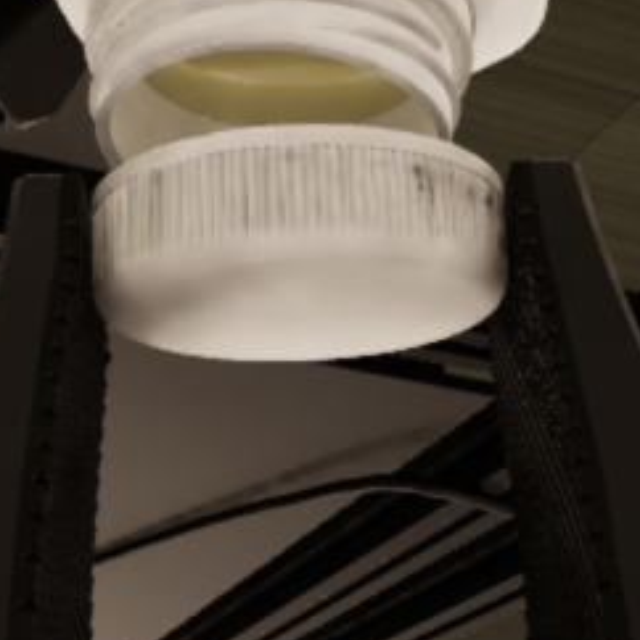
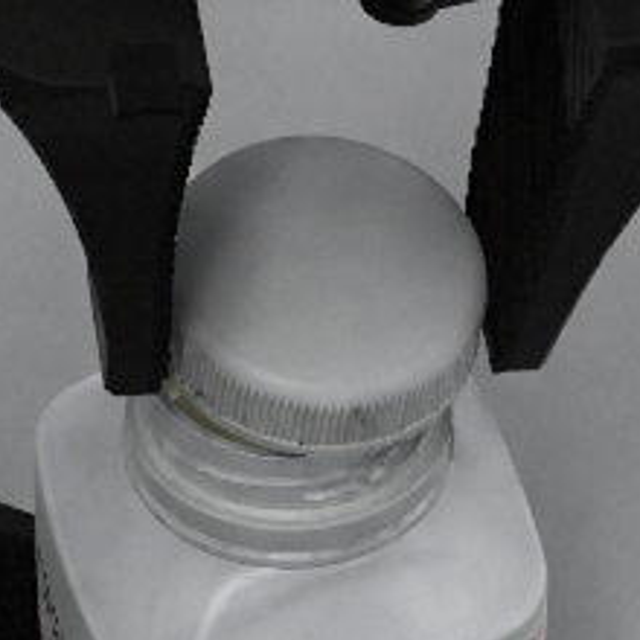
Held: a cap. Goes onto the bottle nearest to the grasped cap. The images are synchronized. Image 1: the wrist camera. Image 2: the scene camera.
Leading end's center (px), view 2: (313, 317)
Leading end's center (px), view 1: (298, 201)
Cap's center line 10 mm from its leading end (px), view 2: (323, 269)
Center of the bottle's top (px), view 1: (274, 146)
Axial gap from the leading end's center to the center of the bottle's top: 0.58 cm
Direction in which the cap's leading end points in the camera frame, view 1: [-0.04, -0.94, 0.33]
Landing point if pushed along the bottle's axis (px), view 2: (313, 351)
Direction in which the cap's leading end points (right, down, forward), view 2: [-0.13, 0.55, 0.82]
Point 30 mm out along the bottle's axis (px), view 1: (256, 431)
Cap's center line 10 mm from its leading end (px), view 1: (302, 300)
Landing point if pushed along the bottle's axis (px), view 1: (301, 151)
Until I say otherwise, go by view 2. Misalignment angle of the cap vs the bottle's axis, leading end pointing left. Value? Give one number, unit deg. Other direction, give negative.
5.8
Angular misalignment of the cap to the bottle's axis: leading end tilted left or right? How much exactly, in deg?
Left, 5.8 degrees
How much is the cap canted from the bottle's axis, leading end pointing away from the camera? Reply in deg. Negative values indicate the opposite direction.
9.1
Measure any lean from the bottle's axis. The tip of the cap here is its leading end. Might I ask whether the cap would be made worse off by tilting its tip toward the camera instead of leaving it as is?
No
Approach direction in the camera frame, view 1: [0.03, -0.87, 0.49]
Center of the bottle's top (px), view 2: (290, 349)
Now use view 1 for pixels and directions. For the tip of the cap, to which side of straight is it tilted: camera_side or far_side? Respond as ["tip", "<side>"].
["tip", "camera_side"]
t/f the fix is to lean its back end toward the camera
true
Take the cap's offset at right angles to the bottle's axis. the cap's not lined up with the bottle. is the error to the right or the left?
to the right
